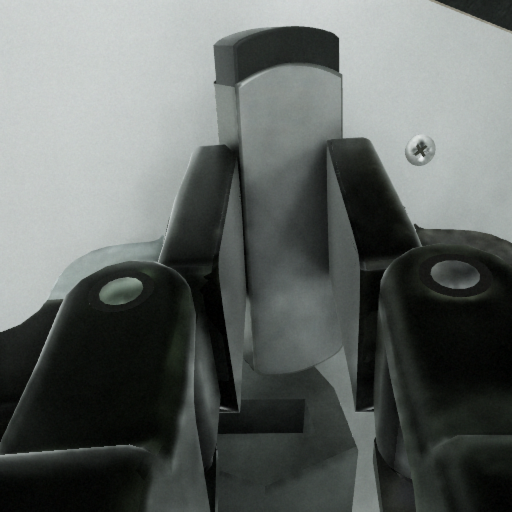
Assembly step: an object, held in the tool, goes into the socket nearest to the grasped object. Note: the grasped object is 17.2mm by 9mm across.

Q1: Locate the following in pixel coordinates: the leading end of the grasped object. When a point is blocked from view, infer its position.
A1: [289, 359]
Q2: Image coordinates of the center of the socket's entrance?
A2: [255, 415]
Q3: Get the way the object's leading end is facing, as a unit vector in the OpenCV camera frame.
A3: [0.06, 0.93, 0.36]
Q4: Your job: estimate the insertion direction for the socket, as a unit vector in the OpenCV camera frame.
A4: [-0.04, 0.95, 0.31]
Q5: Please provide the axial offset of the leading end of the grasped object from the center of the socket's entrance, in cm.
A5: 0.5 cm
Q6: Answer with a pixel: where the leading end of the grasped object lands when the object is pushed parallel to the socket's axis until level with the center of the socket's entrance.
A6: [288, 382]
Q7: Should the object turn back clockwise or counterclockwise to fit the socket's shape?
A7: clockwise
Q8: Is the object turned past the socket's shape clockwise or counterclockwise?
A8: counterclockwise
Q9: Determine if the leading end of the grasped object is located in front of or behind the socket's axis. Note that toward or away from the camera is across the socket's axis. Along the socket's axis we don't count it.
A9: behind
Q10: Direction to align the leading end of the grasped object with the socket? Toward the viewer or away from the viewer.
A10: toward
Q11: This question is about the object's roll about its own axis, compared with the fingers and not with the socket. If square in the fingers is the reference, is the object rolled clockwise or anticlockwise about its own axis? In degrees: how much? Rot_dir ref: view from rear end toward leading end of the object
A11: anticlockwise, 26.0°
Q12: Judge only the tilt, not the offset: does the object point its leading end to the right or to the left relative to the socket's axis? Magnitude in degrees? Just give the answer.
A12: right, 5.3°
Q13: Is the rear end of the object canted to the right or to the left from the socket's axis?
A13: left
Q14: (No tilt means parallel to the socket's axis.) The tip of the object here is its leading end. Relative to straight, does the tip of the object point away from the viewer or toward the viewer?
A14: away
